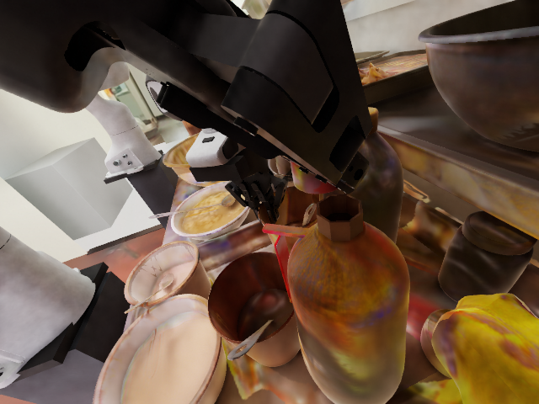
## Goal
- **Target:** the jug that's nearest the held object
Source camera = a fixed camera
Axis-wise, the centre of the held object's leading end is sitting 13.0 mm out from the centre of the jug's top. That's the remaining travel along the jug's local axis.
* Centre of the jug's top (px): x=338, y=207
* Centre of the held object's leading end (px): x=319, y=179
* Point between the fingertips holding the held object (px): x=327, y=163
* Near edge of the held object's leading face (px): x=320, y=195
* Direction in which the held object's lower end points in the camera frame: [0.20, 0.79, 0.58]
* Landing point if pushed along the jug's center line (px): x=321, y=195
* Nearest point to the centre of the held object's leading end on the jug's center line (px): x=337, y=191
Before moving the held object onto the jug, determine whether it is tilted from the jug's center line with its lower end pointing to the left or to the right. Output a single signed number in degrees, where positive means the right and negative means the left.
-2
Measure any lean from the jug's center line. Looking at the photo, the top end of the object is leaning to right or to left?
right
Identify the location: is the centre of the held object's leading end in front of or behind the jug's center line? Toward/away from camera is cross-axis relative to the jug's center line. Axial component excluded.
Behind
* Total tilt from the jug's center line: 2 deg
